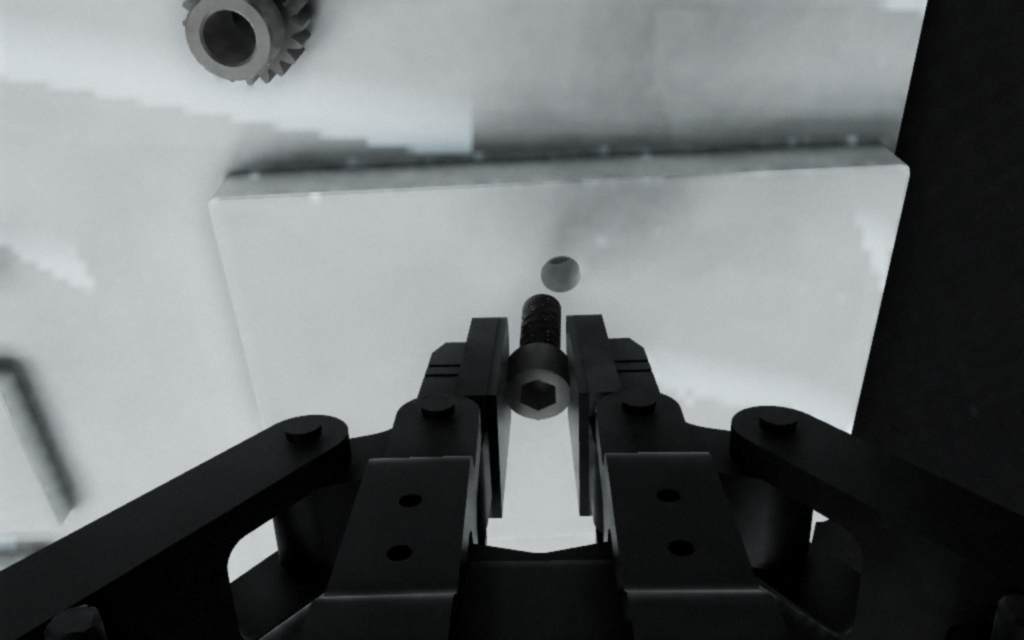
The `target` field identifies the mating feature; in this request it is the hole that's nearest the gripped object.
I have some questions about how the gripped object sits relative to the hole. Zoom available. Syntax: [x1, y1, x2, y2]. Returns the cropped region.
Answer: [430, 230, 630, 430]
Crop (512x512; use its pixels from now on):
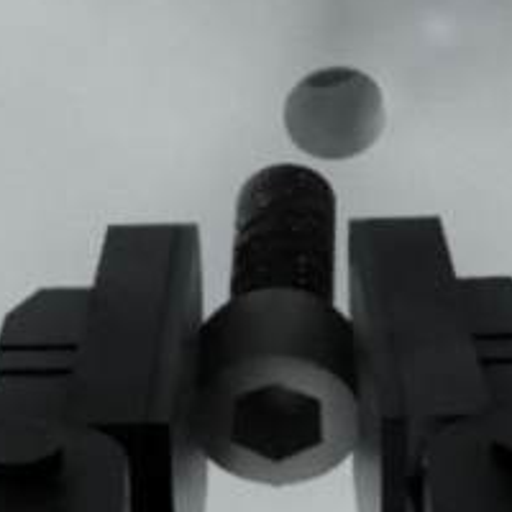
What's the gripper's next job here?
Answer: Tilt the gripped object's rear end 6° right and 4° toward the camera, pivoting on its leading end. Shift the gripped object 5 mm right and 1 mm toward the camera. Then push it straight in.
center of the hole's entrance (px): (336, 114)
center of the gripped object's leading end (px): (286, 200)
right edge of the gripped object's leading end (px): (335, 195)
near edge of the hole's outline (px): (329, 68)
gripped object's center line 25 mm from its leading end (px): (277, 394)
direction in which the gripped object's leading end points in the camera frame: [0.06, -0.59, 0.81]
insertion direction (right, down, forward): [-0.03, -0.52, 0.86]
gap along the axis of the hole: 12 mm
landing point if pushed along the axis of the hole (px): (277, 133)
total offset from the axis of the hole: 5 mm
